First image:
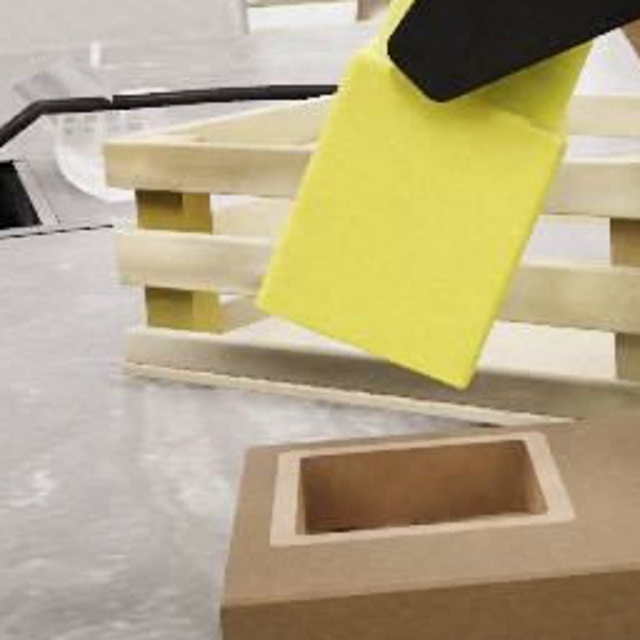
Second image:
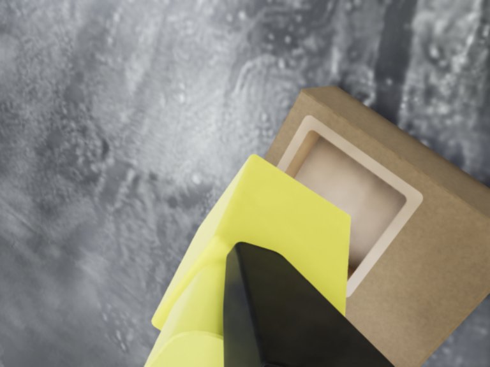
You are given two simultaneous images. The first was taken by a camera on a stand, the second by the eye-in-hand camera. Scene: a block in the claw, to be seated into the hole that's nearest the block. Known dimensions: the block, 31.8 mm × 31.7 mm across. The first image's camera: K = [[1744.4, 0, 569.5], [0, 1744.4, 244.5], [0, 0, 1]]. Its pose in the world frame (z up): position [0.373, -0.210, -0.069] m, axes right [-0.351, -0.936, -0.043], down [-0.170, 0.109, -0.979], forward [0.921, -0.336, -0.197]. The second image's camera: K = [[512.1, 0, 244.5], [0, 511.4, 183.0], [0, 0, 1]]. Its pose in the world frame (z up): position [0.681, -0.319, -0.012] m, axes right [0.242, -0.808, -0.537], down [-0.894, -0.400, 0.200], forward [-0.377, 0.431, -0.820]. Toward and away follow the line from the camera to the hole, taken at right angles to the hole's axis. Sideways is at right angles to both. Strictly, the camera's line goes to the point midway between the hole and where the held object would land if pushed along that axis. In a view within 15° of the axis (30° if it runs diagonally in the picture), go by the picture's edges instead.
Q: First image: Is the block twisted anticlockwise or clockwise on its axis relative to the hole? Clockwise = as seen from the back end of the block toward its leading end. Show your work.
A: Across its leading end, its midline runs from [271, 280] to [472, 360]
Matched to the hole, that would run from [270, 284] to [472, 356]
So it's rolled about 7° clockwise
So: Clockwise
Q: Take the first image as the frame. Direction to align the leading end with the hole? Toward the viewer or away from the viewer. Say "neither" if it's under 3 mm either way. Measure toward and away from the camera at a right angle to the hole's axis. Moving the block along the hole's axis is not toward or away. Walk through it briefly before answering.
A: The first image: leading end at [372, 320], hole at [417, 484]
The second image: leading end at [271, 224], hole at [327, 207]
Let g be the gap along the axis, d the offset away from the first image's camera, and s the offset to the right in the first image
s ≈ -5.1 mm
In the first image it looks 24.3 mm out along the axis: 0.95 g + 0.32 d = 24.3
In the second image it looks 15.6 mm out along the axis: 0.47 g - 0.82 d - 0.34 s = 15.6
Solving: g = 26.2 mm, d = -1.9 mm
So: neither
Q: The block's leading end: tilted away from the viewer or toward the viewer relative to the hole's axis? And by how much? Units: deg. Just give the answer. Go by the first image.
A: Away, 4°
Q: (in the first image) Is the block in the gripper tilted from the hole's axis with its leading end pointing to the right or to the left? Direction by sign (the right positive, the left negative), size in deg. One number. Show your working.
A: Leading end at [372, 320]
30 mm back along its center line: [447, 134]
If it were straight, that would be at [359, 118]
The difference has a component of 86.8 px to the right
At about 6.96 px/mm, that's 86.8 / 6.96 = 12.5 mm
Its back end leans asin(12.5 / 30) = 25° that way, so its leading end points to the left
So: -25
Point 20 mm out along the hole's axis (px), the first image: [409, 356]
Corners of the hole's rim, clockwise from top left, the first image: [300, 456], [524, 438], [550, 514], [294, 536]
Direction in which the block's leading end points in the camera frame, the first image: [-0.38, 0.90, 0.19]
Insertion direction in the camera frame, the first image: [0.04, 0.98, 0.20]
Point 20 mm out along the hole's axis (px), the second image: [299, 224]
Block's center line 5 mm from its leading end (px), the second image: [268, 234]
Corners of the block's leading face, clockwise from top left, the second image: [252, 151], [353, 217], [287, 287], [196, 230]
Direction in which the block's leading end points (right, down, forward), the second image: [0.21, -0.48, 0.85]
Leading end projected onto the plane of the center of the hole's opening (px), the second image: [312, 202]
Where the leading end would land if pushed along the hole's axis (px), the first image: [384, 490]
